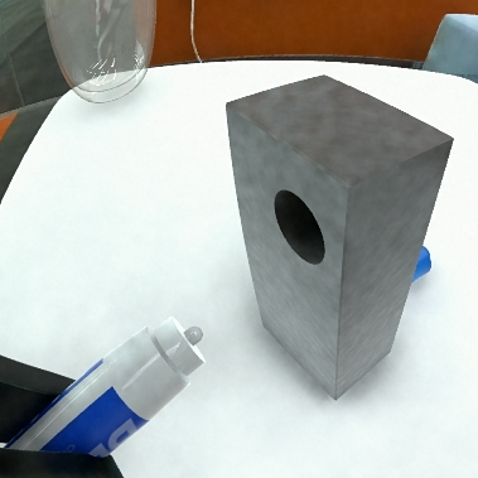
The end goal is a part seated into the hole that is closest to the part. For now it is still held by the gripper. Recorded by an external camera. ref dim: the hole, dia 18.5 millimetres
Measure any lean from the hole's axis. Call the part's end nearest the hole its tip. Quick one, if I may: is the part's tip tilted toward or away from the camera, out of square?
Toward

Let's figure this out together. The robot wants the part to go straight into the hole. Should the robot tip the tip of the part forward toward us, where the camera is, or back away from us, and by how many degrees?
Back away from us, 8 degrees.

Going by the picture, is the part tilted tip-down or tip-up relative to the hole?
tip-up

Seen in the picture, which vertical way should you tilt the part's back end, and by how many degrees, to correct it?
Up, 3°

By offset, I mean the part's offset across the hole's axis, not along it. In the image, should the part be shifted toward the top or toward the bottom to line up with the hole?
Toward the top

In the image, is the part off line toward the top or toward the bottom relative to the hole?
Toward the bottom

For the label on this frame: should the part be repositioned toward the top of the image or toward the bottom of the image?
Top

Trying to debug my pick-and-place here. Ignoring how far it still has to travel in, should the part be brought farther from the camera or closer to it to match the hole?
Closer

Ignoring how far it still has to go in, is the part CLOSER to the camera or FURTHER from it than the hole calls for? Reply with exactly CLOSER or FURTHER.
FURTHER

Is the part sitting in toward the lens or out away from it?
out
